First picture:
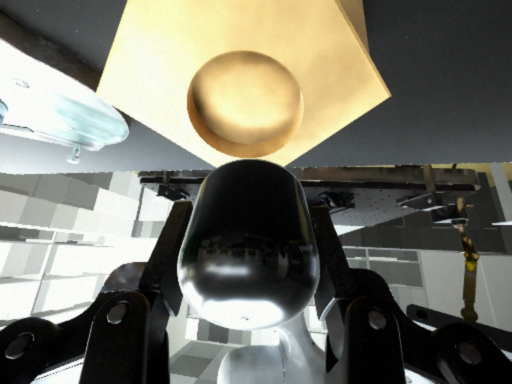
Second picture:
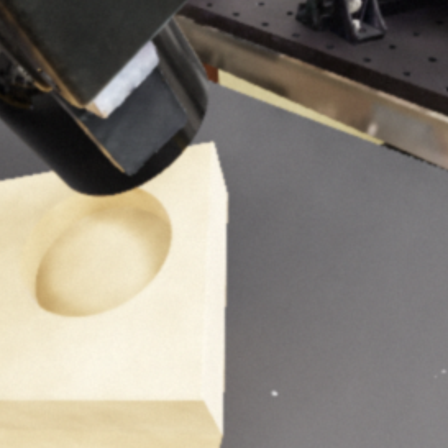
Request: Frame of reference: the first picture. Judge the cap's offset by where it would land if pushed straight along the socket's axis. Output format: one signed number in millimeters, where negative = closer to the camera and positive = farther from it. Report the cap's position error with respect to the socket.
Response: 29.6

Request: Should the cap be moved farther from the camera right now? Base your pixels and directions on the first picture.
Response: No

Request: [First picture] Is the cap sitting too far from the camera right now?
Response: Yes

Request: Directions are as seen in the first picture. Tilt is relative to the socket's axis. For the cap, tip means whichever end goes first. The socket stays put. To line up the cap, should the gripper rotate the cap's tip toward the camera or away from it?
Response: Rotate the tip 12.7° toward the camera.

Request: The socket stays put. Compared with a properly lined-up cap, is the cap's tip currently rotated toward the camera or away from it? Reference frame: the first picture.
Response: The tip is rotated 12.7° away from the camera.

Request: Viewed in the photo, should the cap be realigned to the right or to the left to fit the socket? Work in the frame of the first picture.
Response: Left
